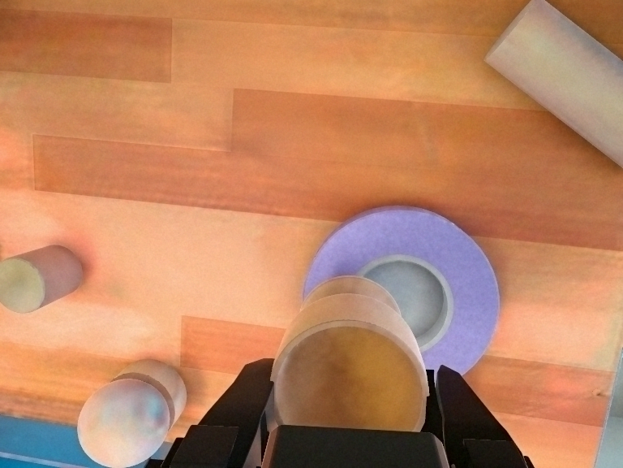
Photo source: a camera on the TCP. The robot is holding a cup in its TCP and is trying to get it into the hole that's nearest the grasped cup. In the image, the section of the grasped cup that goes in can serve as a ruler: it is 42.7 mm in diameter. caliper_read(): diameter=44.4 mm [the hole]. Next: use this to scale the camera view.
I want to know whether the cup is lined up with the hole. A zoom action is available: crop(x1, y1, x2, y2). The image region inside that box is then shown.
crop(200, 128, 540, 468)
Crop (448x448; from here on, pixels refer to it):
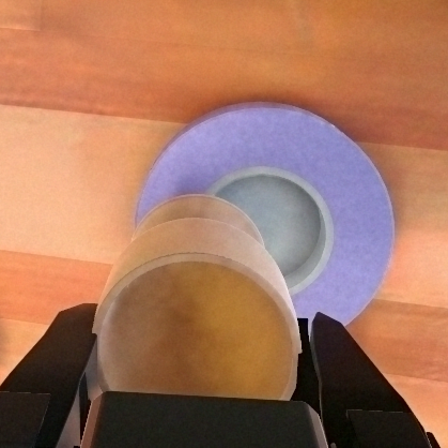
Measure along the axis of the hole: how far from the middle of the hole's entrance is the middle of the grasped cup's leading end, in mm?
26 mm
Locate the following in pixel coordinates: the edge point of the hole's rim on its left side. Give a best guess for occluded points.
x=197, y=237
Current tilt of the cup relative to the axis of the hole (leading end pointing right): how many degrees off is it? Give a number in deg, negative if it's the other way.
-2
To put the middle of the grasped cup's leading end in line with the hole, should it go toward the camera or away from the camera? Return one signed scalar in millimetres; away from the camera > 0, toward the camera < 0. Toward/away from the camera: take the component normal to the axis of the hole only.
+2
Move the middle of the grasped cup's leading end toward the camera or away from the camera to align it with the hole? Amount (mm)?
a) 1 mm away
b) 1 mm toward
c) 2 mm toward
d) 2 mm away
d
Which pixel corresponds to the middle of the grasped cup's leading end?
x=196, y=260
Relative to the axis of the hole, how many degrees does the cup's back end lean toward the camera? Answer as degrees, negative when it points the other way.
+1
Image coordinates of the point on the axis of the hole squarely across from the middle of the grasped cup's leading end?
x=266, y=264
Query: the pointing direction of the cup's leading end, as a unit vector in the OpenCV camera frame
[0.10, -0.16, 0.98]
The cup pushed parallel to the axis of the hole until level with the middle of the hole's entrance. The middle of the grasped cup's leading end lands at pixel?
x=199, y=231
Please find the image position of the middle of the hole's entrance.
x=260, y=235
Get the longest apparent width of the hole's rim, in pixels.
128 px
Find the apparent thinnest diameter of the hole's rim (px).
120 px
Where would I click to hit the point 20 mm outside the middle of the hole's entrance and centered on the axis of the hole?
x=265, y=257
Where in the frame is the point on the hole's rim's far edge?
x=263, y=294
